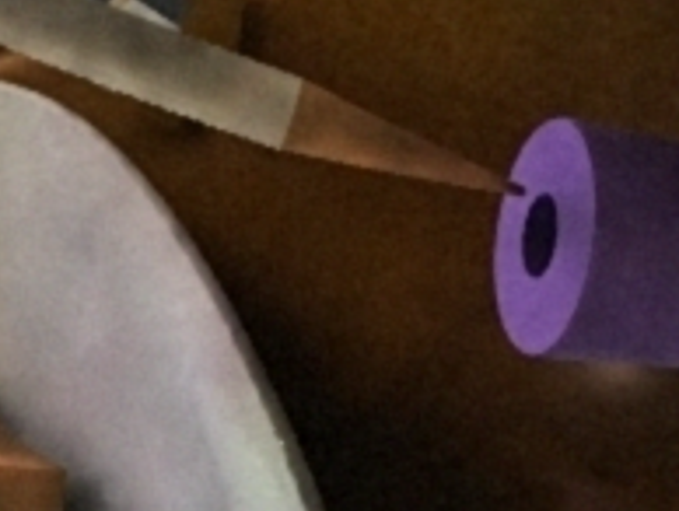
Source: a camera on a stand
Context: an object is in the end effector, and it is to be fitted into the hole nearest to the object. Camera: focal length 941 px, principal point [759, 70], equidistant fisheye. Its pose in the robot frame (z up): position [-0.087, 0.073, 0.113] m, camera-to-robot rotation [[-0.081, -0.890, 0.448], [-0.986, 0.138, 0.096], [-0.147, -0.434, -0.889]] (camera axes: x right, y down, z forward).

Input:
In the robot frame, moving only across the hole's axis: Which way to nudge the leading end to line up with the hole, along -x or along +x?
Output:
-x
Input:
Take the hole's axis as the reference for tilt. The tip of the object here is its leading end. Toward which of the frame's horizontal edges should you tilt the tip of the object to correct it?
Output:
Toward the top edge
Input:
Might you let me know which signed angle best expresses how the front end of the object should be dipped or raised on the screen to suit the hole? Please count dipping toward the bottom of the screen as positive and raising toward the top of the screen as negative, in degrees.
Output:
-7°
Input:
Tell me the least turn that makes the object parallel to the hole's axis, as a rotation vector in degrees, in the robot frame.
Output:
[-2, -5, 5]
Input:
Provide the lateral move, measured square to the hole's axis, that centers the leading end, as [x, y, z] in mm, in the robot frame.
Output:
[-3.3, 0.6, -0.6]
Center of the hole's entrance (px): [539, 235]
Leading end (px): [524, 192]
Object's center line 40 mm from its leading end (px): [64, 27]
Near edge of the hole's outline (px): [556, 239]
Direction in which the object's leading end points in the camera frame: [0.78, 0.34, 0.53]
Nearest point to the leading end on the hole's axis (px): [519, 232]
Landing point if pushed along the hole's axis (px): [543, 195]
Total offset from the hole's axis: 3.4 mm
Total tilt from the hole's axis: 7°
